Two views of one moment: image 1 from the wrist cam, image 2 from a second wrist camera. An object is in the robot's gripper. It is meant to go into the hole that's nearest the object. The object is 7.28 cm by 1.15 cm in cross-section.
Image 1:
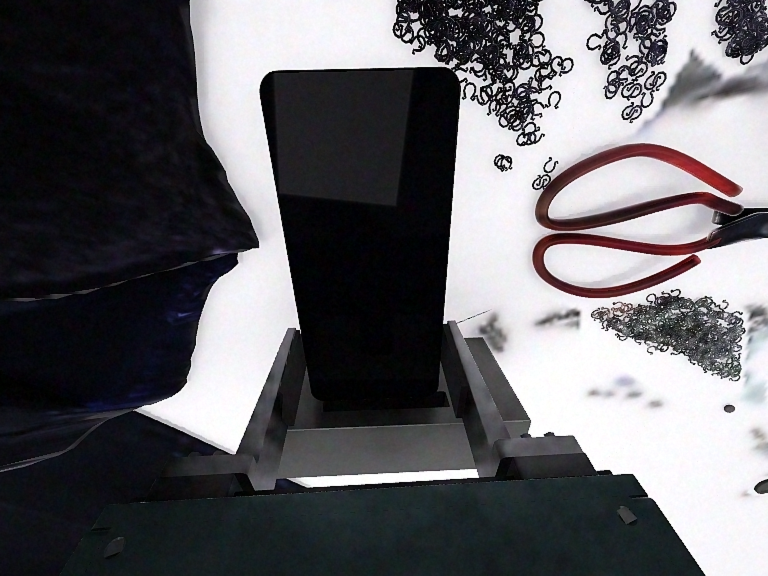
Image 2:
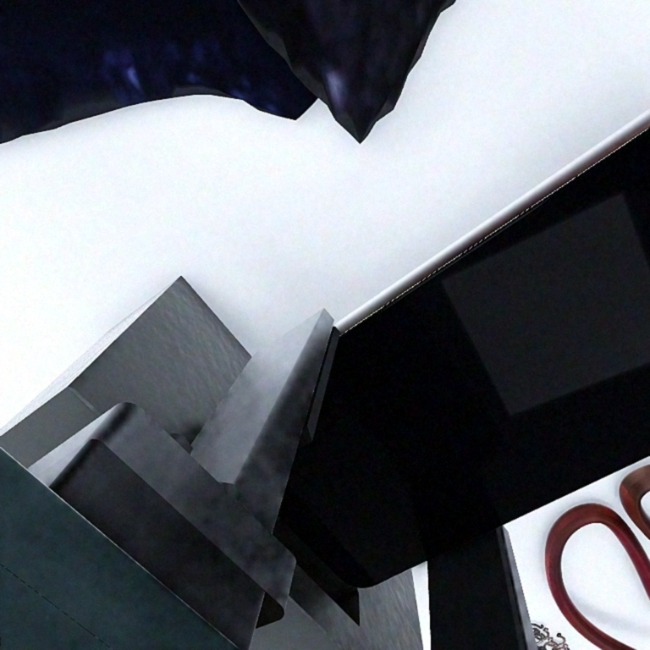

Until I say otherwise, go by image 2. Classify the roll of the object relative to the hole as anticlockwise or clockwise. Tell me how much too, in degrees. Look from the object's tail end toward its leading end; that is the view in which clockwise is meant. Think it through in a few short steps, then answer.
Across its leading end, its midline runs from (207, 429) to (349, 574)
Matched to the hole, that would run from (206, 430) to (350, 572)
So it's rolled about 1° clockwise
=> clockwise, 1°
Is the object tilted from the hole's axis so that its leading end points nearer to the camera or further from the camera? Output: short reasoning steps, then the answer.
Leading end at (283, 506)
50 mm back along its center line: (424, 425)
If it were straight, that would be at (426, 426)
The difference has a component of 1.6 px nearer to the camera
At about 0.73 px/mm, that's 1.6 / 0.73 = 2.2 mm
Its tail end leans asin(2.2 / 50) = 3° that way, so its leading end points further from the camera
=> further
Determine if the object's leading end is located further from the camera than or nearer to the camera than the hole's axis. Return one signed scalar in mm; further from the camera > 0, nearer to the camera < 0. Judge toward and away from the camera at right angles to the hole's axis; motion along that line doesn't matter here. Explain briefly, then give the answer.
Image 2: leading end at (283, 506), hole at (287, 534)
Image 1: leading end at (375, 392), hole at (384, 401)
Let g be the gap along the axis, d the offset away from image 2's camera, and s the offset downward in image 2
s ≈ -7.7 mm
In image 2 it looks 2.1 mm out along the axis: 0.87 g + 0.5 d + 0.01 s = 2.1
In image 1 it looks -5.7 mm across the axis (right is positive): 0.53 d + 0.85 s = -5.7
Solving: g = 1.6 mm, d = 1.6 mm
=> 1.6
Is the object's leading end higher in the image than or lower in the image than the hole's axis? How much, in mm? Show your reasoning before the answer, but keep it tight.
Leading end at (283, 506), hole at (287, 534)
Gap along the axis ≈ 1.7 mm
Pushed straight in, it lands at (278, 508)
Its miss has a component of 27.2 px toward the top of the picture
Scale that way ≈ 3.54 px/mm
Offset = 27.2 / 3.54 = 7.7 mm
=> higher, 7.7 mm
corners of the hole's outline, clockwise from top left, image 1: (322, 395), (445, 391), (450, 407), (319, 412)
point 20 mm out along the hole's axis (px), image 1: (385, 374)
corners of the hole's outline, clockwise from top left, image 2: (209, 435), (358, 590), (359, 627), (197, 464)
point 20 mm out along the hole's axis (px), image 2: (343, 504)
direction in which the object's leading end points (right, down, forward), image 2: [-0.79, 0.54, 0.30]
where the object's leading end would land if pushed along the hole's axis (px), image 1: (375, 394)
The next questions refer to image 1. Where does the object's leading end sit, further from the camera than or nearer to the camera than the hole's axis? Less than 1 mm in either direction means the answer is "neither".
further
